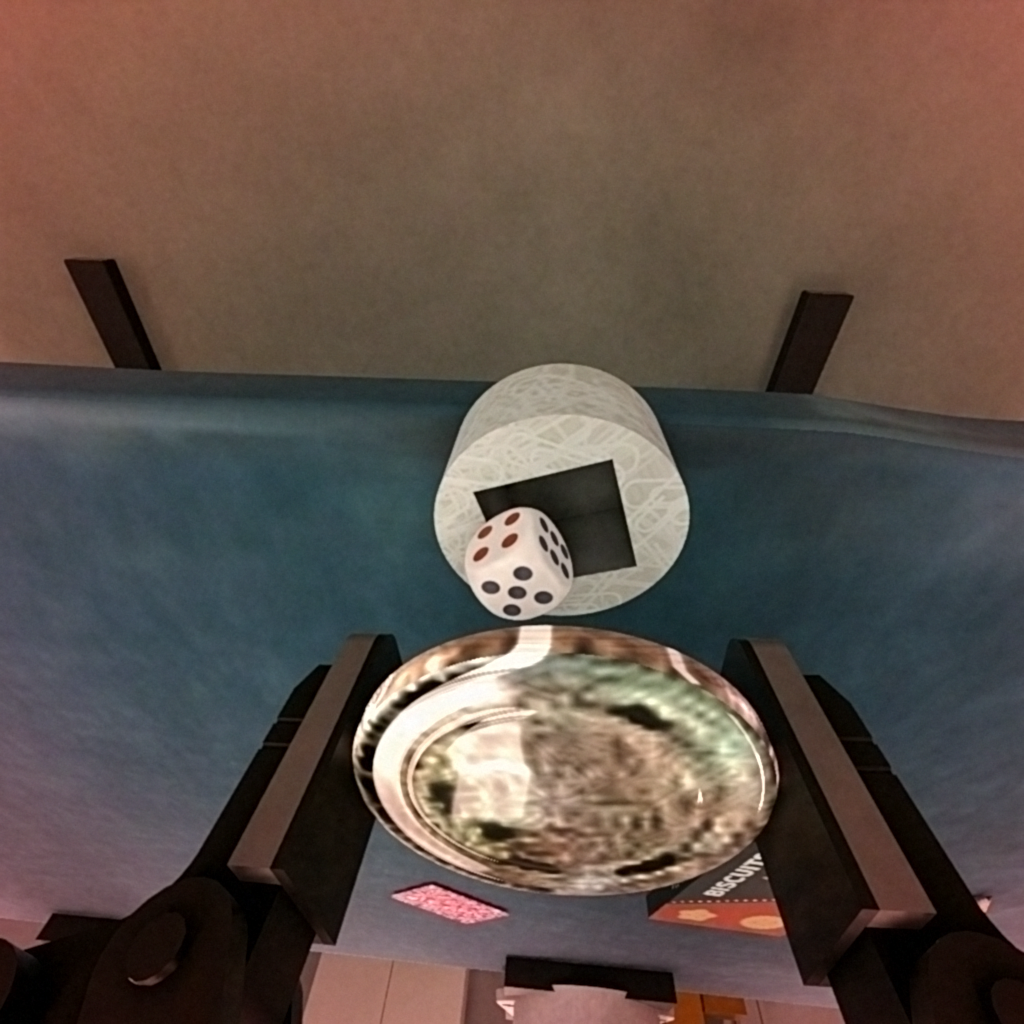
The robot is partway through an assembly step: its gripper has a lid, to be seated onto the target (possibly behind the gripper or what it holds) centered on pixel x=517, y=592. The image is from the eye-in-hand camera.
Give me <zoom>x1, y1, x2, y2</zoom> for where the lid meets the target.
<zoom>250, 400, 830, 980</zoom>
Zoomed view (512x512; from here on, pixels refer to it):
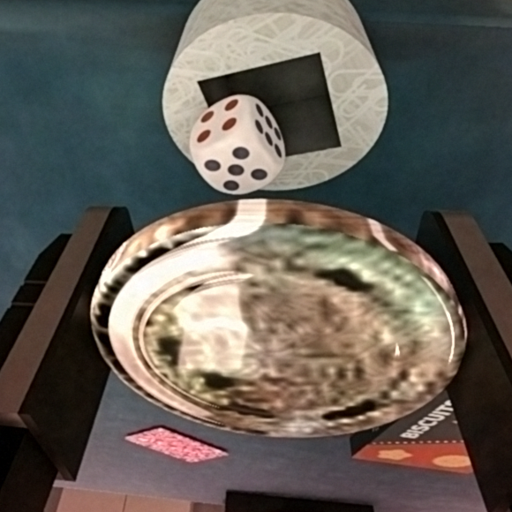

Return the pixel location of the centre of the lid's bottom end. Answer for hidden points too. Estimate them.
[270, 330]

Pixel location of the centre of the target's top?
[235, 170]

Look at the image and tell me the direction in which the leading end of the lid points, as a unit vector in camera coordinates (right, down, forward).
[0.08, -0.50, 0.86]

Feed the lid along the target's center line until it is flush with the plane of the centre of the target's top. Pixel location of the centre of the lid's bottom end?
[269, 185]

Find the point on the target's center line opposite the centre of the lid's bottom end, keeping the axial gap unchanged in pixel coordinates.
[223, 314]

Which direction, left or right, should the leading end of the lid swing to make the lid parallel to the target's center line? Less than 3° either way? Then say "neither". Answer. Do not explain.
neither

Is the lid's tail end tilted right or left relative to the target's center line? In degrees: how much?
left, 1°

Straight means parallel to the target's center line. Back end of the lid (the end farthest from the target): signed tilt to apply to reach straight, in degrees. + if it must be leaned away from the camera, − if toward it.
6°

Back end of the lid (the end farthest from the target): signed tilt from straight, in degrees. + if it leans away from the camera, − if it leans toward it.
-6°

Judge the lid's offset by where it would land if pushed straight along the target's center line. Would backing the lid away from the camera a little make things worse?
Yes

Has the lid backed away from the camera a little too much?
Yes
